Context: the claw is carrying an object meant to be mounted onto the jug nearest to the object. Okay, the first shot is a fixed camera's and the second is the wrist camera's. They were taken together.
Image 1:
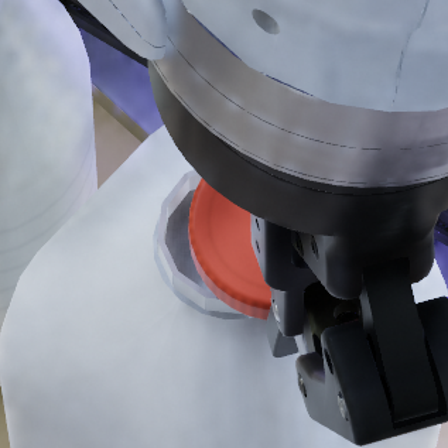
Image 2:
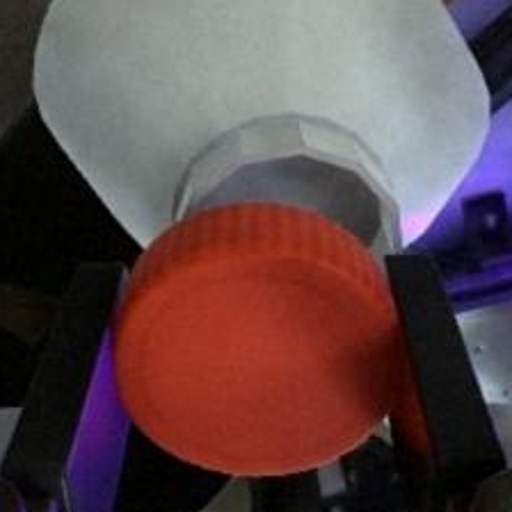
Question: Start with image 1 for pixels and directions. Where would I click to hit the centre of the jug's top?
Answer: (233, 229)
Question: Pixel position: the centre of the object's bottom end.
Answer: (278, 236)
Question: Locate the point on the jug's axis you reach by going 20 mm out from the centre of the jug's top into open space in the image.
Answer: (234, 200)
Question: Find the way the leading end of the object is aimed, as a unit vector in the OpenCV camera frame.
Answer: [-0.06, 0.24, 0.97]
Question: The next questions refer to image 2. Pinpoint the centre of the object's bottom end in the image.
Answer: (256, 314)
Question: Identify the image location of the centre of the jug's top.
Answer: (290, 251)
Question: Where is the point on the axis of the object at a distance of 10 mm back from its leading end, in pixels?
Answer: (255, 359)
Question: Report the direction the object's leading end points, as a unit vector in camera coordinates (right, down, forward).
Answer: [0.03, -0.41, 0.91]
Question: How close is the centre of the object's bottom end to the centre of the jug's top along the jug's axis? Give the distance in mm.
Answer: 3.3 mm
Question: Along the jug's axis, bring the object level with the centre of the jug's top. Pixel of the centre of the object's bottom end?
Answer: (255, 301)
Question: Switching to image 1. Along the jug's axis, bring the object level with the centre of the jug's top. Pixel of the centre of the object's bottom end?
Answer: (277, 241)
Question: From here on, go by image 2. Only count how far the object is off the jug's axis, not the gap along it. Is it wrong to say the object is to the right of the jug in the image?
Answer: Yes
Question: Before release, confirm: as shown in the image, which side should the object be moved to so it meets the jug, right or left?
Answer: Right
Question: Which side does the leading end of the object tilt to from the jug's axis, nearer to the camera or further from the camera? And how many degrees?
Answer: further, 1°
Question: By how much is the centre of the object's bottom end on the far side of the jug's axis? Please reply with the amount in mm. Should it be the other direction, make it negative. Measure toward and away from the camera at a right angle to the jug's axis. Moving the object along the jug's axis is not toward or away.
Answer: 8.4
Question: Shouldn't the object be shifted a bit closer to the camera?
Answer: Yes
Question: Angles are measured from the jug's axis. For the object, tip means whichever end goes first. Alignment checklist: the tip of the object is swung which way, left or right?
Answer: right
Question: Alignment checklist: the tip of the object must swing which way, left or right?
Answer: left
